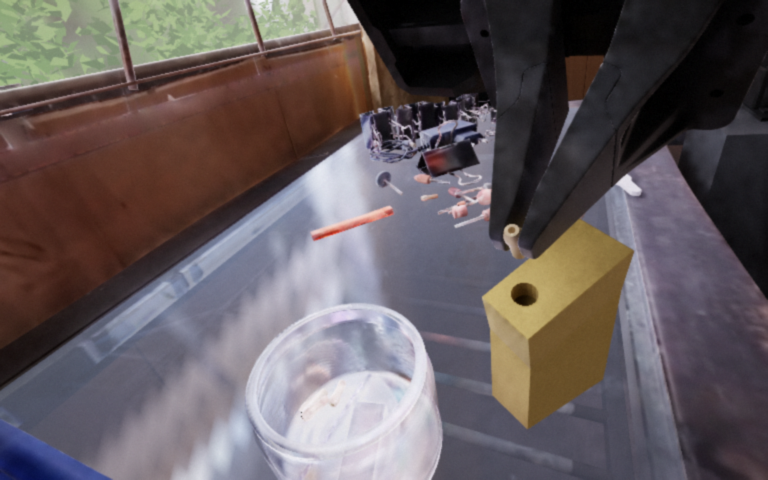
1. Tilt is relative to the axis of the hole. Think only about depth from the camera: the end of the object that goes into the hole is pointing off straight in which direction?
Away from the camera

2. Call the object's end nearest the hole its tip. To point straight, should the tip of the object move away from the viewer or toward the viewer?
toward

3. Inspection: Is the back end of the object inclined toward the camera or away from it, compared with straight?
The back end is inclined 10° toward the camera.

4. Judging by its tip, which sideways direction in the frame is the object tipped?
Right

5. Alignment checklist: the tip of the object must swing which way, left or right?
left

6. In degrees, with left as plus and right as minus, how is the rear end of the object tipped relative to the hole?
+6°
